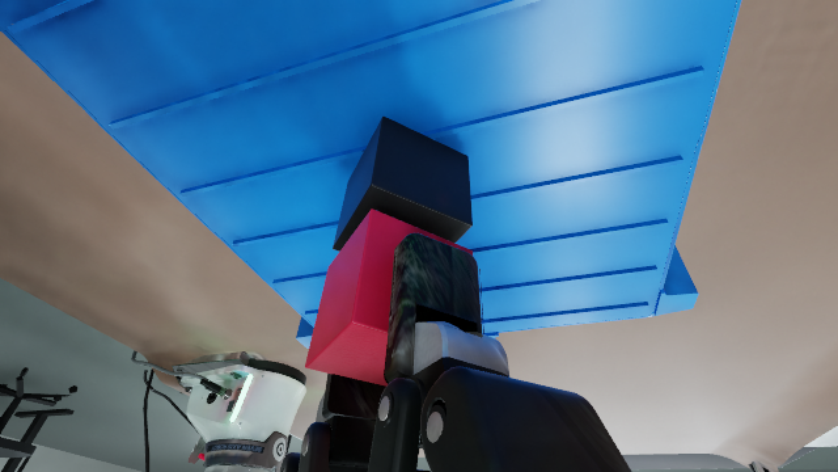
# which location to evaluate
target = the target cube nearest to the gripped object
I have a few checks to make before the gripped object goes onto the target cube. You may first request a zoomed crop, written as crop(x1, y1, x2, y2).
crop(320, 110, 540, 330)
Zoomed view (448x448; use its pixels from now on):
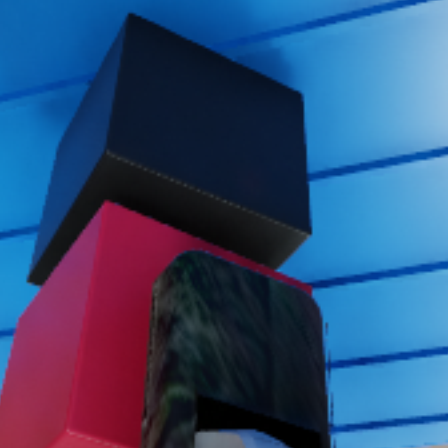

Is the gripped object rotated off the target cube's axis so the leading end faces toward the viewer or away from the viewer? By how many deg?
toward, 1.5°

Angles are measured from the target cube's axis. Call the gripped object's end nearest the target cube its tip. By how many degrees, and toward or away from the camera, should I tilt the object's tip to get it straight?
1.5 degrees, away from the camera.

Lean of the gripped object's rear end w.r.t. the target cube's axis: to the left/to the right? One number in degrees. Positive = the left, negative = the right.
0.6

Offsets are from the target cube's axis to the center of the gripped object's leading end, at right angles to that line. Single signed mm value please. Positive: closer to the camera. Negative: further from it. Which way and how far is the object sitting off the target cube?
-2.5

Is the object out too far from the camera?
Yes

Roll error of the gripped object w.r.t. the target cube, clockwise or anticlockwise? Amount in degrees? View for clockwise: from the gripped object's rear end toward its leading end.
clockwise, 2.3°

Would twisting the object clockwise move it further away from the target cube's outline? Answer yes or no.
Yes

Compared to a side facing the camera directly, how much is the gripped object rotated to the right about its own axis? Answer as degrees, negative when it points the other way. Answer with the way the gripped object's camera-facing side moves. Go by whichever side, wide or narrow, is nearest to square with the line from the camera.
24.3

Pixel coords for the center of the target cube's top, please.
(162, 260)

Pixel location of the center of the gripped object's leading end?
(159, 302)

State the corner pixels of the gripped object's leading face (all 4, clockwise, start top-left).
(106, 197), (314, 284), (199, 380), (17, 317)

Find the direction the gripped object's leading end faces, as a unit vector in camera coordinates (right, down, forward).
[0.05, -0.78, 0.63]

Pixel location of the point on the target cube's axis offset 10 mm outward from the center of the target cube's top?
(158, 310)

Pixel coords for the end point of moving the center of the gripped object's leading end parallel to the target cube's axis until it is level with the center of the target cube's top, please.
(162, 270)
